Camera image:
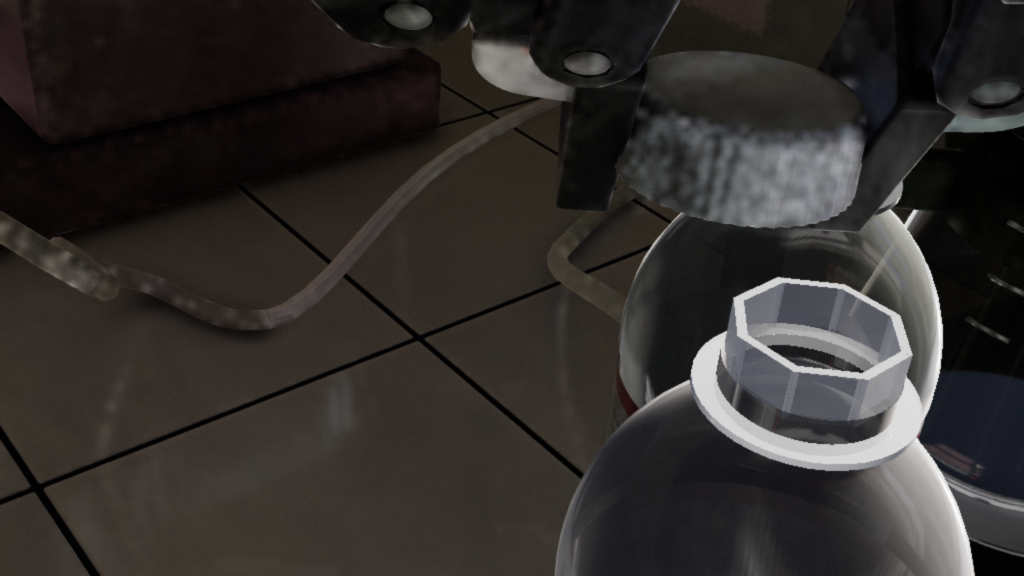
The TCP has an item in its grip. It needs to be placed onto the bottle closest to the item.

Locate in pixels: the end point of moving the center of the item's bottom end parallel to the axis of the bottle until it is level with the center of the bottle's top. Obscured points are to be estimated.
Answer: [705, 320]

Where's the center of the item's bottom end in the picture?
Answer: [731, 174]

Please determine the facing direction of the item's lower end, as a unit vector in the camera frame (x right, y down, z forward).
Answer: [-0.08, 0.87, 0.49]

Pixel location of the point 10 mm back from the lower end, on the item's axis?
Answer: [746, 98]

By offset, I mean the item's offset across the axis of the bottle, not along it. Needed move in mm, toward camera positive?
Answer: -4.9 mm

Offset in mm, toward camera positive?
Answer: 4.9 mm

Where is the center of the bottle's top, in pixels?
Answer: [820, 324]

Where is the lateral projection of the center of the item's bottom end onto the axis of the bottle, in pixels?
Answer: [856, 179]

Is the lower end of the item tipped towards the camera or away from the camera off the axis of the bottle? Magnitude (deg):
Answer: towards, 4°

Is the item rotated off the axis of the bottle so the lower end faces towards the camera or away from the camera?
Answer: towards

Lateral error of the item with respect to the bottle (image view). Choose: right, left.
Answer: Left

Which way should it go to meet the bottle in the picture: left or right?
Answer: Right
